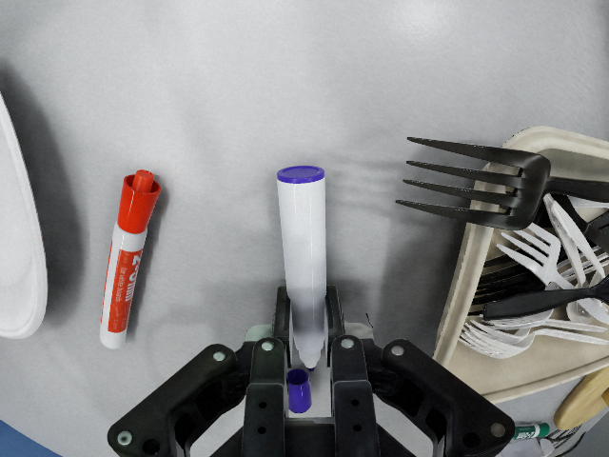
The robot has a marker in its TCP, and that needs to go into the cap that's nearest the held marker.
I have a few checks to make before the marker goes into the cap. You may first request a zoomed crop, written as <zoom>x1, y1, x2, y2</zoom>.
<zoom>270, 310, 370, 410</zoom>
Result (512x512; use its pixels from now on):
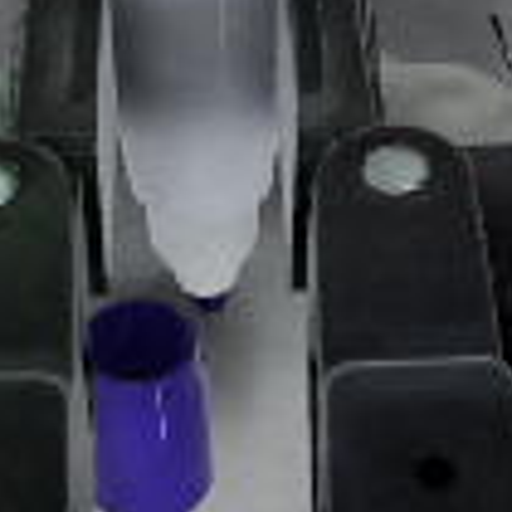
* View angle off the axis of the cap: 38.6°
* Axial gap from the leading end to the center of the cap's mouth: 13 mm
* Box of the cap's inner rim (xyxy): [86, 303, 187, 380]
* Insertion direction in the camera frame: [0.03, 0.91, 0.42]
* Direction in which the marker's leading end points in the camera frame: [0.05, 0.90, 0.44]
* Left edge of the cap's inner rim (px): (85, 343)
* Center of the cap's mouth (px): (137, 341)
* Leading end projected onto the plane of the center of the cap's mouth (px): (213, 371)
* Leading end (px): (211, 305)
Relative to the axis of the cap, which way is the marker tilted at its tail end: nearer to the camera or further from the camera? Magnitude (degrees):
1.3° nearer
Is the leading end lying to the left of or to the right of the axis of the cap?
Right
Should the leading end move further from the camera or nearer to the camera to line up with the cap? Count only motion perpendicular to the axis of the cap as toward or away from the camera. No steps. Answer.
Further
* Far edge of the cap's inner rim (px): (136, 303)
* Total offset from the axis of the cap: 10 mm
